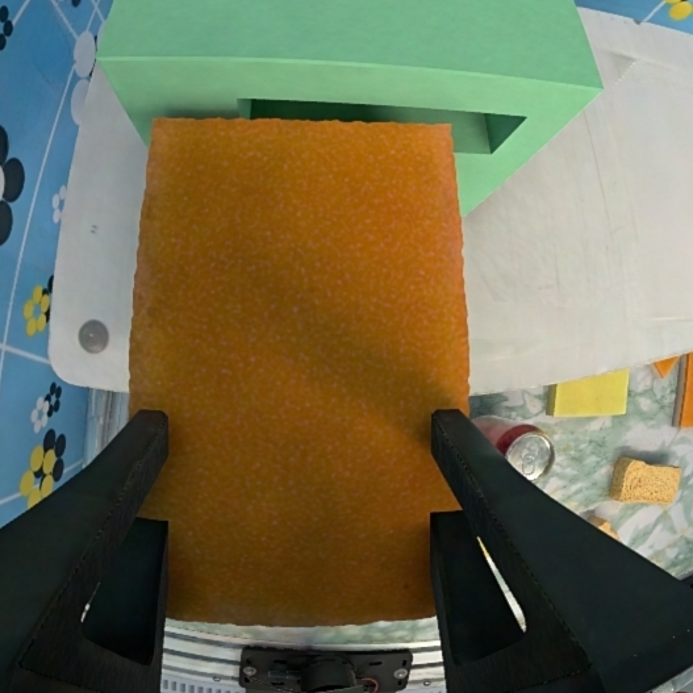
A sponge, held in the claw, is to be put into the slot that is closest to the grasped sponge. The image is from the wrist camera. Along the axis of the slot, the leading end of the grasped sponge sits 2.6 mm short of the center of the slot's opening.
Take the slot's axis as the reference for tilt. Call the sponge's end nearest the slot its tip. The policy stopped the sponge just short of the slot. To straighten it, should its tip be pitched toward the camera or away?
Its tip should be pitched away from the camera.

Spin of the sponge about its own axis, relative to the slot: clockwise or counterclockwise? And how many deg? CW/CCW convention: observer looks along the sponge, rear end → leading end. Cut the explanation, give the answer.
1° counterclockwise

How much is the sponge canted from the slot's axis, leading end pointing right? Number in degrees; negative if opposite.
0

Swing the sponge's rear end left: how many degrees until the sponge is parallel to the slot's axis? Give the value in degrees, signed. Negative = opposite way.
0

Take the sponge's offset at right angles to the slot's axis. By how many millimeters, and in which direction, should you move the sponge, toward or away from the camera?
1.5 mm away from the camera

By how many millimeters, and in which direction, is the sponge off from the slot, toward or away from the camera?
1.5 mm toward the camera
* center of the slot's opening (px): [381, 129]
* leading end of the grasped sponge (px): [301, 136]
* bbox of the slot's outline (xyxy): [236, 98, 528, 155]
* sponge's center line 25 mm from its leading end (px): [299, 240]
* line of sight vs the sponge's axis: 67°
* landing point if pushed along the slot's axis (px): [301, 126]
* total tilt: 4°
